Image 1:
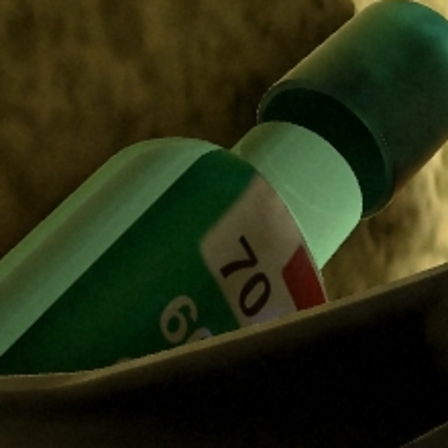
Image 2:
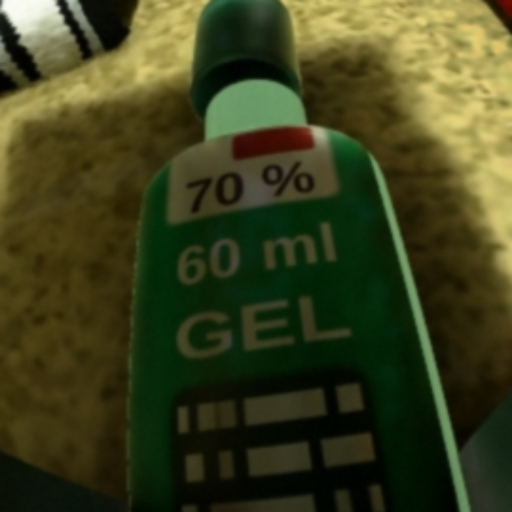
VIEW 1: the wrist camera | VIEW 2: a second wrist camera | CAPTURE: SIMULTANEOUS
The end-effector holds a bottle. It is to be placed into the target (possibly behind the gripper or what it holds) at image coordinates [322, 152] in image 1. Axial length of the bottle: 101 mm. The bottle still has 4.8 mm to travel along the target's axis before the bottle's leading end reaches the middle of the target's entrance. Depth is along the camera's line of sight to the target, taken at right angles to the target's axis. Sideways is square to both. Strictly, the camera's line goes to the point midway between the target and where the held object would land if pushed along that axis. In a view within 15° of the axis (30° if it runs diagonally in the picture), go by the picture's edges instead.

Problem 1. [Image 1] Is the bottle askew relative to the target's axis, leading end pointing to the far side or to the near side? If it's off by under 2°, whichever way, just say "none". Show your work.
If it were straight, the bottle would be seen about 50° from end-on
It's seen about 49° from end-on
Its back end leans 50 - 49 = 1° to the near side, so its leading end points to the far side
So: none
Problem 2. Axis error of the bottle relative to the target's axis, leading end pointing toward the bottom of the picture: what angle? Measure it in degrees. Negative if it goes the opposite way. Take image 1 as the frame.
-3
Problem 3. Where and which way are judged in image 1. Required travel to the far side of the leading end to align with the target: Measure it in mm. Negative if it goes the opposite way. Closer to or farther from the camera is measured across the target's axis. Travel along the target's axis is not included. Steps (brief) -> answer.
Image 1: leading end at (299, 181), target at (322, 152)
Image 2: leading end at (255, 119), target at (245, 98)
Let g be the gap along the axis, d the offset away from image 1's camera, and s the offset downward in image 1
s ≈ 0.7 mm
In image 1 it looks 4.9 mm out along the axis: 0.75 g + 0.66 d = 4.9
In image 2 it looks 1.8 mm across the axis (right is positive): 0.67 d + 0.74 s = 1.8
Solving: g = 4.8 mm, d = 1.9 mm
So: -1.9
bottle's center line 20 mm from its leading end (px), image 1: (217, 272)
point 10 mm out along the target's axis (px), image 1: (280, 192)
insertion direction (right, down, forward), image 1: [0.58, -0.46, 0.67]
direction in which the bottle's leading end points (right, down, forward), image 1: [0.53, -0.49, 0.69]
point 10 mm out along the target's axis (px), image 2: (246, 135)
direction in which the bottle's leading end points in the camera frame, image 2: [-0.12, -0.73, 0.67]
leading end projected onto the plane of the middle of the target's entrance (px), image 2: (254, 102)
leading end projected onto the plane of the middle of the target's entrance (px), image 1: (319, 162)
